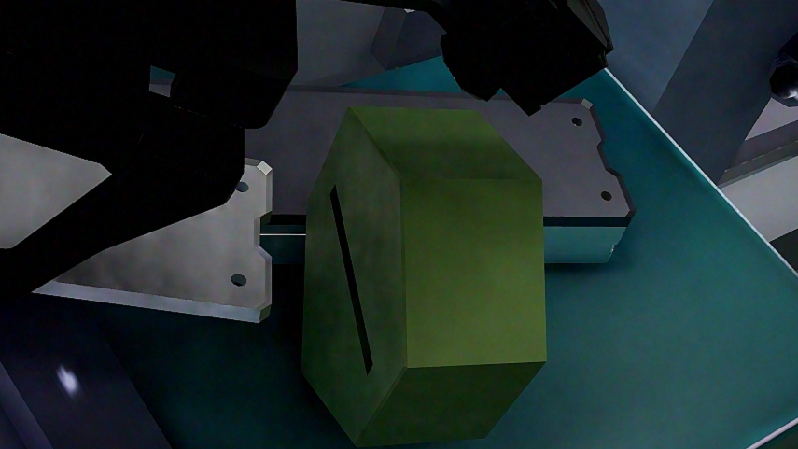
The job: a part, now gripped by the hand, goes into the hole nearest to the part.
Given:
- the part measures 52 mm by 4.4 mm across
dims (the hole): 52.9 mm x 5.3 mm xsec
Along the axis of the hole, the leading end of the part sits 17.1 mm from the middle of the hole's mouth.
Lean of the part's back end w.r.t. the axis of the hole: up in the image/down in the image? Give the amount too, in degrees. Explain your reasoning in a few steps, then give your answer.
Leading end at [271, 239]
50 mm back along its center line: [65, 207]
If it were straight, that would be at [65, 240]
The difference has a component of 33.3 px up in the image
At about 4.2 px/mm, that's 33.3 / 4.2 = 7.9 mm
Its back end leans asin(7.9 / 50) = 9° that way, so its leading end points down in the image
Final answer: up, 9°

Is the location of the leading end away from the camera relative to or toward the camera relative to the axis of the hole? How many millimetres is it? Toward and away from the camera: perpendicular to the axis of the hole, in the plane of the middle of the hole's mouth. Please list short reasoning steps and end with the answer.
Leading end at [271, 239], hole at [350, 276]
Gap along the axis ≈ 17.1 mm
Pushed straight in, it lands at [336, 238]
Its miss has a component of 13.7 px away from the camera
Scale that way ≈ 1.25 px/mm
Offset = 13.7 / 1.25 = 11.0 mm
Final answer: away, 11.0 mm

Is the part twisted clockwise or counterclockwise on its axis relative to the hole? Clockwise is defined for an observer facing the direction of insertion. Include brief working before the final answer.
Across its leading end, its midline runs from [270, 314] to [271, 170]
Matched to the hole, that would run from [267, 324] to [274, 160]
So it's rolled about 10° counterclockwise
Final answer: counterclockwise

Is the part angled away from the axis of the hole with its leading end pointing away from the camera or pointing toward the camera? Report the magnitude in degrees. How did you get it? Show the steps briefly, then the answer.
If it were straight, the part would be seen about 75° from end-on
It's seen about 81° from end-on
Its back end leans 81 - 75 = 6° away from the camera, so its leading end points toward the camera
Final answer: toward, 6°

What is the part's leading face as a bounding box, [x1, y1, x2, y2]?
[268, 164, 273, 319]

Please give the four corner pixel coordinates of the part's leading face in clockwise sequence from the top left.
[273, 164], [272, 307], [268, 319], [269, 176]

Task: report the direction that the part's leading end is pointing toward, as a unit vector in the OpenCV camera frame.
[0.95, 0.15, 0.29]
